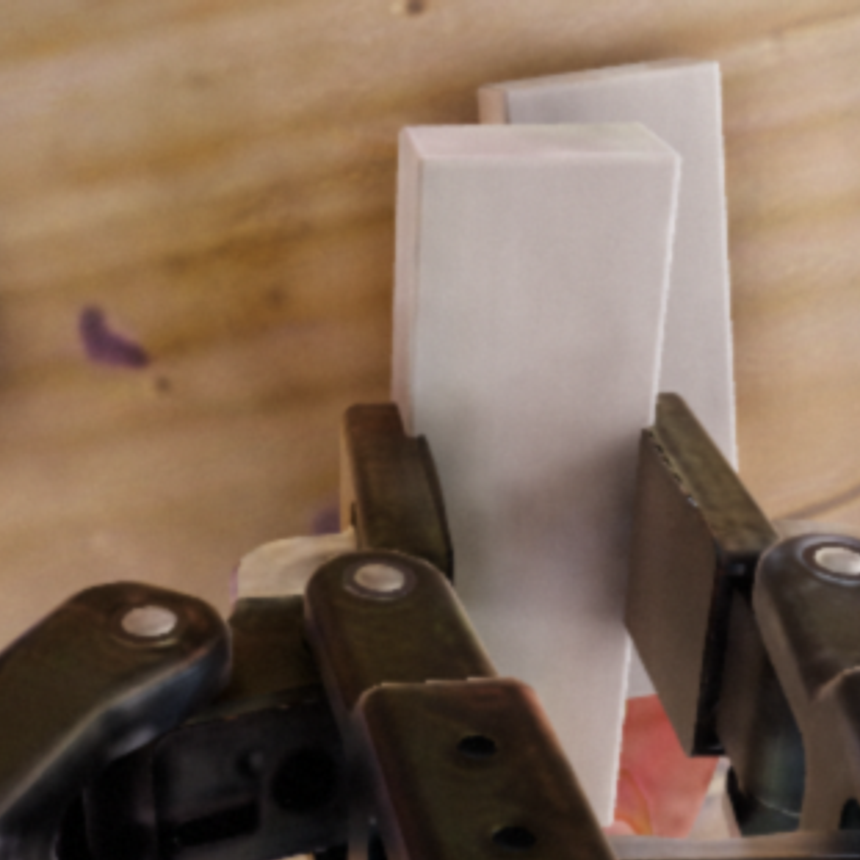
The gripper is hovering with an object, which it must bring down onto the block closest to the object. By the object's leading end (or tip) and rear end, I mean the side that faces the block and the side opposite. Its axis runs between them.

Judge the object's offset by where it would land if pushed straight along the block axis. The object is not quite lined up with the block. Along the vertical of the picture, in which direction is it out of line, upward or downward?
Downward

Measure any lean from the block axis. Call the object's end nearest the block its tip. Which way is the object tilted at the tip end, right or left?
Right

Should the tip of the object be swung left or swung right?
It should be swung left.

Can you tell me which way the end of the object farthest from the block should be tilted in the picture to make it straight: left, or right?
Right

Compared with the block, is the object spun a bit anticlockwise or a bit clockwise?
clockwise

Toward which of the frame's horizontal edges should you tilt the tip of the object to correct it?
Toward the bottom edge

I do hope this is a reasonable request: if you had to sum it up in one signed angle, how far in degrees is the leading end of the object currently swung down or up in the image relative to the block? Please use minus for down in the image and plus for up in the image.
+8°

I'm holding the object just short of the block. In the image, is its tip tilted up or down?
Up

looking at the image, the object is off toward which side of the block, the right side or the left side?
the left side

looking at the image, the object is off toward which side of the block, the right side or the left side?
the left side

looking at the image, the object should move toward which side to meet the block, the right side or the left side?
the right side
